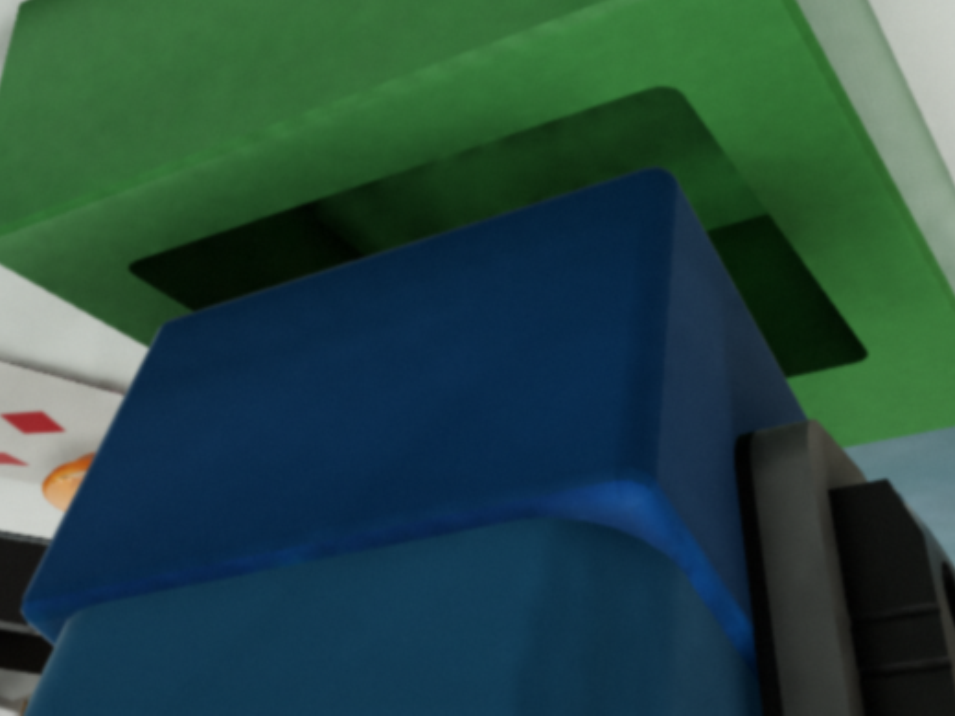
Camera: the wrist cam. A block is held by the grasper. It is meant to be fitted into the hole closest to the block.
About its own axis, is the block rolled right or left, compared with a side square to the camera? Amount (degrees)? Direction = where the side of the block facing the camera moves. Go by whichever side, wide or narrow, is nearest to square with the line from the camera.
34 degrees left

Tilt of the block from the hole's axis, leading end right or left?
Right

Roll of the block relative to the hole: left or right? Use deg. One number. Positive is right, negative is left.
-1

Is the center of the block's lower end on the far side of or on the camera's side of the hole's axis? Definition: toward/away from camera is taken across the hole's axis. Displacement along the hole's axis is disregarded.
Far side

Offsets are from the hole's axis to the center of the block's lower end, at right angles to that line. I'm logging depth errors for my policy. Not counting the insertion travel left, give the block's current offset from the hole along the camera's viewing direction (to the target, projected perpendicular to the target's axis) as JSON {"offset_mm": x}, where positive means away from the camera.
{"offset_mm": 1.9}

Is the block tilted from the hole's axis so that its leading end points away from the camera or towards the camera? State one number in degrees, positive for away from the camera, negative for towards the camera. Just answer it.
18
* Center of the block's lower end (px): (525, 436)
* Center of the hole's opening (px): (520, 315)
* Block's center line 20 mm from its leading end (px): (499, 585)
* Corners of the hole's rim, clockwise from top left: (119, 266), (673, 80), (872, 359), (429, 457)
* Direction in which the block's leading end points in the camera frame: [0.17, -0.62, 0.77]
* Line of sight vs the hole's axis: 62 degrees
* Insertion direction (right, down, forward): [0.00, -0.83, 0.55]
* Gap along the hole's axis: 14.7 mm
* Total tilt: 20 degrees
